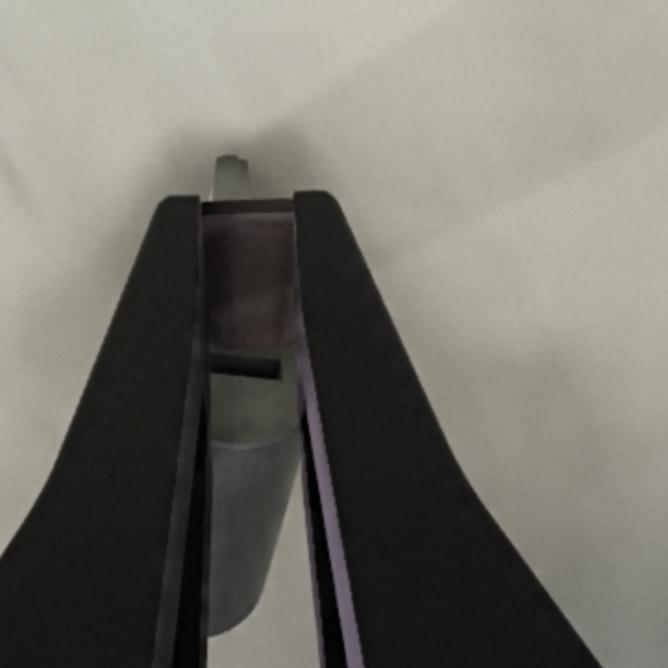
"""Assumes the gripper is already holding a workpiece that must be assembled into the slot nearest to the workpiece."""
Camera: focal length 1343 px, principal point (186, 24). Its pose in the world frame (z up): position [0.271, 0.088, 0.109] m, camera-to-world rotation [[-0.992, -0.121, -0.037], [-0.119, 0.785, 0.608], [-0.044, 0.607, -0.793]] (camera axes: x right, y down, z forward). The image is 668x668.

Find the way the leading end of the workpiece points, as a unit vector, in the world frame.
[-0.19, 0.97, -0.13]
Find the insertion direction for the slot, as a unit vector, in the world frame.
[0.00, 1.00, 0.00]
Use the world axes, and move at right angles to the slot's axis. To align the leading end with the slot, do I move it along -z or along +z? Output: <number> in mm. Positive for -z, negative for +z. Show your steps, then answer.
Move right ≈ -1.7 mm, along [-0.99, 0.00, 0.16]
Move to the far side ≈ -0.2 mm, along [-0.16, 0.00, -0.99]
z: -1.7 × 0.16 + -0.2 × -0.99 = -0.1 mm
Final answer: +0.1
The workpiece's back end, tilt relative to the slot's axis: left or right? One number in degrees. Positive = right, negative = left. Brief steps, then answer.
Leading end at (254, 342)
20 mm back along its center line: (243, 208)
If it were straight, that would be at (290, 186)
The difference has a component of 40.6 px left
At about 12.27 px/mm, that's 40.6 / 12.27 = 3.3 mm
Its back end leans asin(3.3 / 20) = 9° that way, so its leading end points right
Final answer: -9
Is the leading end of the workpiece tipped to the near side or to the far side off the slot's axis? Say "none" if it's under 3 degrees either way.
far side
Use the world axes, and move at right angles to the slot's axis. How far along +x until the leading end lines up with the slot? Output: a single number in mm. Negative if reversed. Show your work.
Move right ≈ -1.7 mm, along [-0.99, 0.00, 0.16]
Move to the far side ≈ -0.2 mm, along [-0.16, 0.00, -0.99]
x: -1.7 × -0.99 + -0.2 × -0.16 = 1.7 mm
Final answer: +1.7
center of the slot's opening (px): (229, 364)
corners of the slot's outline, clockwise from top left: (177, 349), (281, 360), (282, 380), (176, 369)
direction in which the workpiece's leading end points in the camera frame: [0.08, 0.71, 0.70]
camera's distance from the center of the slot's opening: 12.9 cm
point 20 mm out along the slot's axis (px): (262, 214)
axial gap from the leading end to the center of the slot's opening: 3.7 mm
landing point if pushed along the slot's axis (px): (248, 367)
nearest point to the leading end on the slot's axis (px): (235, 339)
